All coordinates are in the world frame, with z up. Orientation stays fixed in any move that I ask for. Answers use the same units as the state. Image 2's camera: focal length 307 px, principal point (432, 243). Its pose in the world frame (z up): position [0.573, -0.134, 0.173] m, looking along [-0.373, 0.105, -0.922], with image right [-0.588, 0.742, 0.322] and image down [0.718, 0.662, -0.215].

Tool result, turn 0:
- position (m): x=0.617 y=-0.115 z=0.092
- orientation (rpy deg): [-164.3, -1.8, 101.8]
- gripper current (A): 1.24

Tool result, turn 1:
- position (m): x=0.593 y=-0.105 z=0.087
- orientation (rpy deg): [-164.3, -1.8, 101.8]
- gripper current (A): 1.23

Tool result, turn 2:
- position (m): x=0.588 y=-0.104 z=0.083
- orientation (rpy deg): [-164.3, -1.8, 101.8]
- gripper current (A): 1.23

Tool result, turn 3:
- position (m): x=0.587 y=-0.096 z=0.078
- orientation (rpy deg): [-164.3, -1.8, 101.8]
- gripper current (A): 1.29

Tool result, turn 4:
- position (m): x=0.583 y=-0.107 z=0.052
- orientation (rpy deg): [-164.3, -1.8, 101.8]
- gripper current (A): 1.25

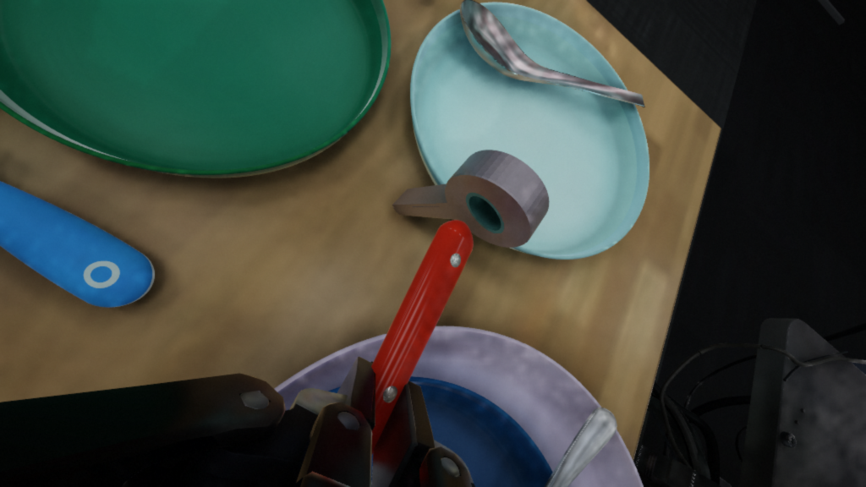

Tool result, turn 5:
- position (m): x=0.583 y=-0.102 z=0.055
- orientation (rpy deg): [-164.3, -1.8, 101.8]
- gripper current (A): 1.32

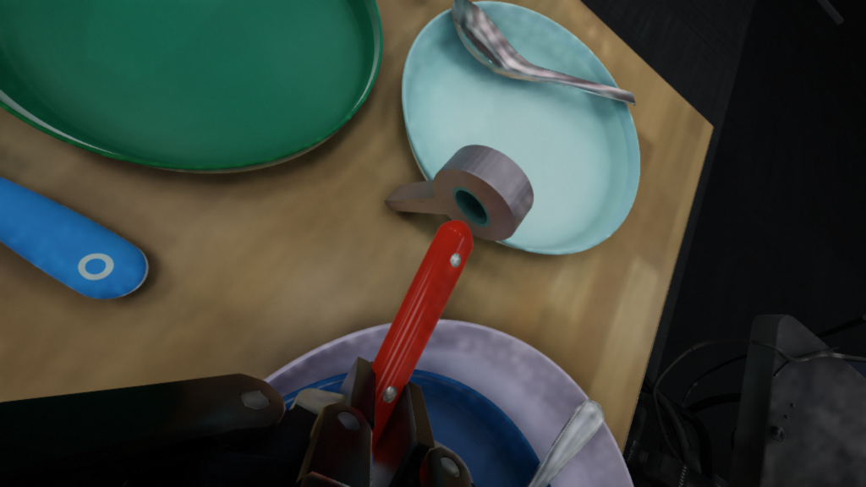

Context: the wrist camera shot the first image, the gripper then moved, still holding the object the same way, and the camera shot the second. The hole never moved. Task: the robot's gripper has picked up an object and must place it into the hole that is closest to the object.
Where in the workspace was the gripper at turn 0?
x=0.617 y=-0.115 z=0.092
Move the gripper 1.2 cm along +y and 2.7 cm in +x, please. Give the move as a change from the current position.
x=0.027 y=0.012 z=0.000
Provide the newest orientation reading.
[-164.3, -1.8, 101.8]
